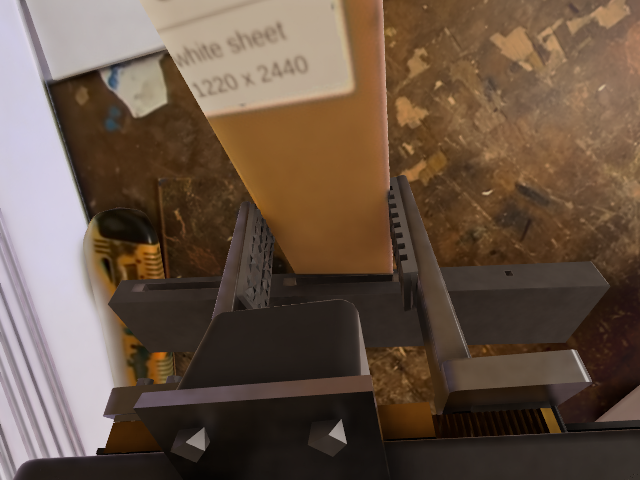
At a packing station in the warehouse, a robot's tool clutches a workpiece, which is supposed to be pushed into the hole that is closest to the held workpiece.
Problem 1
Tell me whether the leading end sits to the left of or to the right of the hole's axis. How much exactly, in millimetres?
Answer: 0.0 mm
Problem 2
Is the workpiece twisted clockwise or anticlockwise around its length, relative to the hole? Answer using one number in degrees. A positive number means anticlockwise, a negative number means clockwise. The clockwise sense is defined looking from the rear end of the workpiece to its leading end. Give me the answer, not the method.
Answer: -6.4
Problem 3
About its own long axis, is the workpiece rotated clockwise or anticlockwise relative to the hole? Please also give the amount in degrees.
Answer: clockwise, 6.4°
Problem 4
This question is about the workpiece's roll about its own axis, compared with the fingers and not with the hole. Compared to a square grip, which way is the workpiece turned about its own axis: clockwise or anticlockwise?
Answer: clockwise
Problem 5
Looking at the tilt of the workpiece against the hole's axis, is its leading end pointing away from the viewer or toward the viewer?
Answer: away
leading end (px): [343, 271]
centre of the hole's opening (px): [343, 279]
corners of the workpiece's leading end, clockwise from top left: [296, 269], [393, 268], [393, 274], [296, 274]
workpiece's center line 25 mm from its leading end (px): [334, 243]
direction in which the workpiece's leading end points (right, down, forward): [0.20, 0.55, 0.81]
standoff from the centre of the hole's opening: 6.0 mm
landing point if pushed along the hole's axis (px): [343, 279]
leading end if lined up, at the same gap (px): [343, 271]
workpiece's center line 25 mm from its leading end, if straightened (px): [341, 233]
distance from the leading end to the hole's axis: 0.0 mm
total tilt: 14.4°
